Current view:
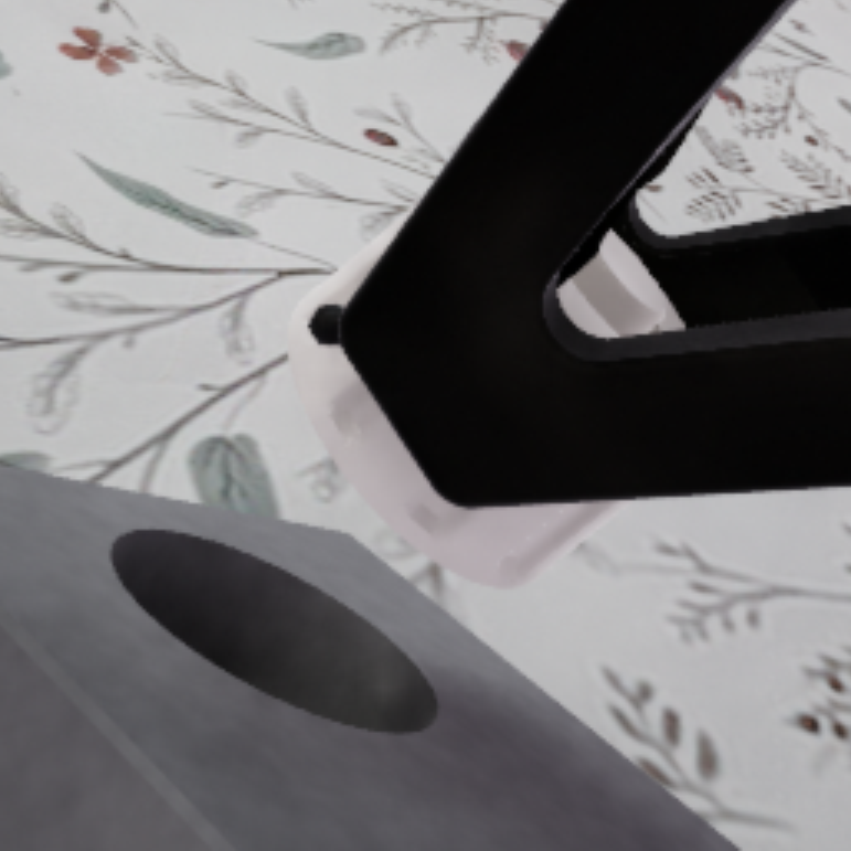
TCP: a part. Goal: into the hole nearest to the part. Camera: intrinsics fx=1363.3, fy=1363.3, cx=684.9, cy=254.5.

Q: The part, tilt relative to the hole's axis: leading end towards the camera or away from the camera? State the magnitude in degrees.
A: Away, 18.5°
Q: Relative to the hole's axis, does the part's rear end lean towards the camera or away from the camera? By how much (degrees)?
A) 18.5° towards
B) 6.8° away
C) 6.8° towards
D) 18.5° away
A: A
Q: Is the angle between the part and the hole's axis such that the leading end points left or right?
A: Left
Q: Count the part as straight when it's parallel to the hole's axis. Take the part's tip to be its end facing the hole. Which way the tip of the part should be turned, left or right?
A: It should be turned to the right.
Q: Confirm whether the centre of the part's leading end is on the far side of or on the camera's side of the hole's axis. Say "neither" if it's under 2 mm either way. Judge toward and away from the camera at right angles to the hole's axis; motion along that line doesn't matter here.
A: Camera's side
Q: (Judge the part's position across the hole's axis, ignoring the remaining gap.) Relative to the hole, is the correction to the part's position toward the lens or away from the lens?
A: Away from the lens
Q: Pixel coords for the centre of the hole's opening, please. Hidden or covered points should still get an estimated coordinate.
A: (280, 626)
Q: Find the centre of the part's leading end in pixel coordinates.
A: (426, 433)
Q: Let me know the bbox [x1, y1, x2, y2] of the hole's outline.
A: [111, 529, 437, 733]
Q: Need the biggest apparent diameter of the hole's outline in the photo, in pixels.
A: 368 px
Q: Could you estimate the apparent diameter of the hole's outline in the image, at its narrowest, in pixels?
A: 118 px
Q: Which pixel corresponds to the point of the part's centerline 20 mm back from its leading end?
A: (618, 276)
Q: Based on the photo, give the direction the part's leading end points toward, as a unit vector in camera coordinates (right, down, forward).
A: [-0.76, 0.62, 0.21]
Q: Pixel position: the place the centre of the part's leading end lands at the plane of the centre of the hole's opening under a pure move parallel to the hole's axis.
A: (293, 652)
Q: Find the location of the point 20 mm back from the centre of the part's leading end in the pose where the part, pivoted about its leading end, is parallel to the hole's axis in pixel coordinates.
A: (559, 214)
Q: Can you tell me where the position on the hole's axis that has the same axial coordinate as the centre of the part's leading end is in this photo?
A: (409, 415)
